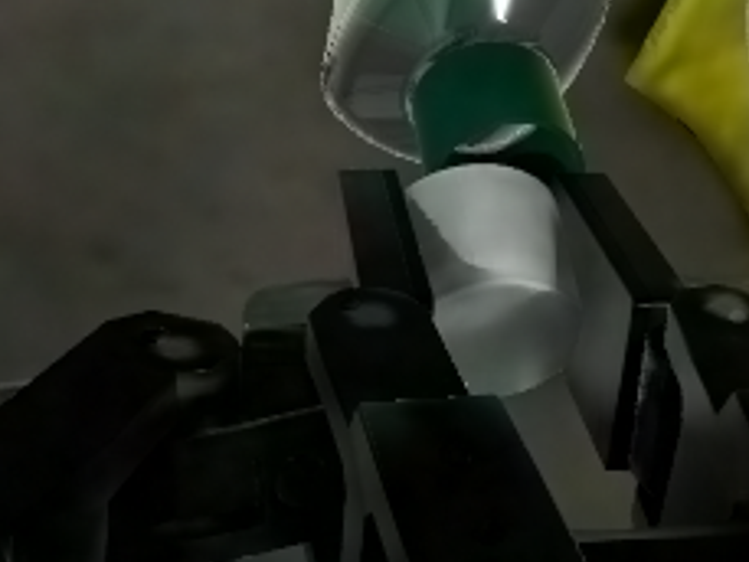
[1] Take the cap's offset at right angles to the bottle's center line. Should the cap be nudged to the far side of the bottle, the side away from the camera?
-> No

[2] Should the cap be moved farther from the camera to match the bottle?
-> No

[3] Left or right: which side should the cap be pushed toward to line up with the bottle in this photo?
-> right

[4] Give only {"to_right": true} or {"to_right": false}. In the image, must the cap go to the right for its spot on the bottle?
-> {"to_right": true}

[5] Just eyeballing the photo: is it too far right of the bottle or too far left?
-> It's too far left.

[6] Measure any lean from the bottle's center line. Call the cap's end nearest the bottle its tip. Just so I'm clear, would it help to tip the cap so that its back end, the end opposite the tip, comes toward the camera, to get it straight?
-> Yes

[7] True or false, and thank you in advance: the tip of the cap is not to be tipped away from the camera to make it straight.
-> False

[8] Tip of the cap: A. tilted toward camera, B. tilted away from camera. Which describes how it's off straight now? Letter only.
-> A
